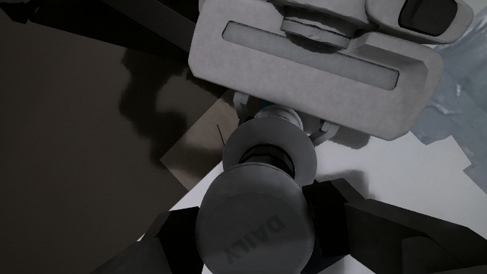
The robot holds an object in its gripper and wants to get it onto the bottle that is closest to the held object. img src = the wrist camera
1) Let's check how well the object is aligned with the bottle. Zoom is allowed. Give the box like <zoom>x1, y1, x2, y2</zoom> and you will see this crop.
<zoom>140, 54, 360, 274</zoom>
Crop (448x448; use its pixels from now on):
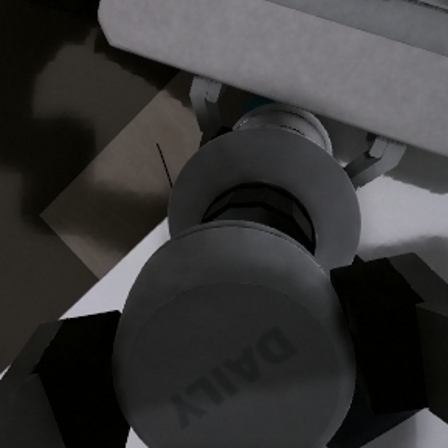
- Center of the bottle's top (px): [250, 261]
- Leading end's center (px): [231, 318]
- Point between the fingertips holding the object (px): [230, 317]
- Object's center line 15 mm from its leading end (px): [232, 366]
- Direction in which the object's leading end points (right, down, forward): [0.04, -0.17, 0.98]
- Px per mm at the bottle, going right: 3.7
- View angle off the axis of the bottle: 25°
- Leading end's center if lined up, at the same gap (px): [232, 333]
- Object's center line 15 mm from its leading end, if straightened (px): [218, 369]
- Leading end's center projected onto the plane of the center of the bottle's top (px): [250, 250]
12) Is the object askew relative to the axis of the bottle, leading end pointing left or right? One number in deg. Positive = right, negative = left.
-8
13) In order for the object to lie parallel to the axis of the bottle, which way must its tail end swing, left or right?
Left
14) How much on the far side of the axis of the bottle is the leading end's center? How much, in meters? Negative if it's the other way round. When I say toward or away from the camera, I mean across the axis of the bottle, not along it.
-0.0032
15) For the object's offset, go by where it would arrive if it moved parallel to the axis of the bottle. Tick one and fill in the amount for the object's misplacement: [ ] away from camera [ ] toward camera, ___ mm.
Toward camera, 3.2 mm
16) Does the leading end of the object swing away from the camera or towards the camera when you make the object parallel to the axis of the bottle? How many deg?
Towards, 4°
